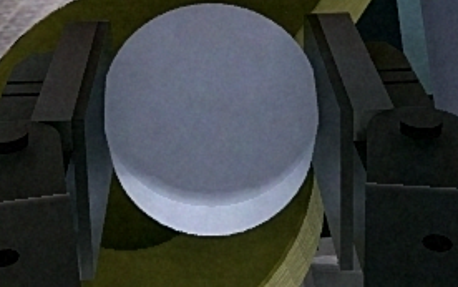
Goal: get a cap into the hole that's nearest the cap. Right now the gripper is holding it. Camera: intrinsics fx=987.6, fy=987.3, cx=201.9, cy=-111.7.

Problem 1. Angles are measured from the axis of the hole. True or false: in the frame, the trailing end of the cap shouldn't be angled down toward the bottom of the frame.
False

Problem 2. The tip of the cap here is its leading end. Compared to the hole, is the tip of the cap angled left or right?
Left.

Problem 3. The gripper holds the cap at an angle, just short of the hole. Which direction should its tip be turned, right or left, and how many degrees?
Right, 8 degrees

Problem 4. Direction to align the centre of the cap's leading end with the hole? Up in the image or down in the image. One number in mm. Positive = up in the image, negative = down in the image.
1.9

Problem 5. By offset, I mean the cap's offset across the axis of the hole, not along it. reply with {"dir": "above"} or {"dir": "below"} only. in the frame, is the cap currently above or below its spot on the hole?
{"dir": "below"}

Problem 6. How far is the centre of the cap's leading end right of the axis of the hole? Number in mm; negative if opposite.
15.7
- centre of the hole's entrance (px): (132, 149)
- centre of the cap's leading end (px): (211, 136)
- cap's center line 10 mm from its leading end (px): (210, 109)
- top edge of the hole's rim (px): (135, 58)
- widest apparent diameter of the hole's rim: 197 px
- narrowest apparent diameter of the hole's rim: 182 px
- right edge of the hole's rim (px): (227, 146)
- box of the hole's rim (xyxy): [39, 58, 227, 250]
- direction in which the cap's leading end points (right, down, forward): [0.02, 0.61, 0.79]
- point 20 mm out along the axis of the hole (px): (104, 117)
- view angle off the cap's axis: 23°

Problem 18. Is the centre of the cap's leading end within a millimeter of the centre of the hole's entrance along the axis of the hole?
no
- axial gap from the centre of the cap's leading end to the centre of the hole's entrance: 13.6 mm
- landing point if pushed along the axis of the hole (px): (223, 157)
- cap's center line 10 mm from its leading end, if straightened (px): (201, 118)
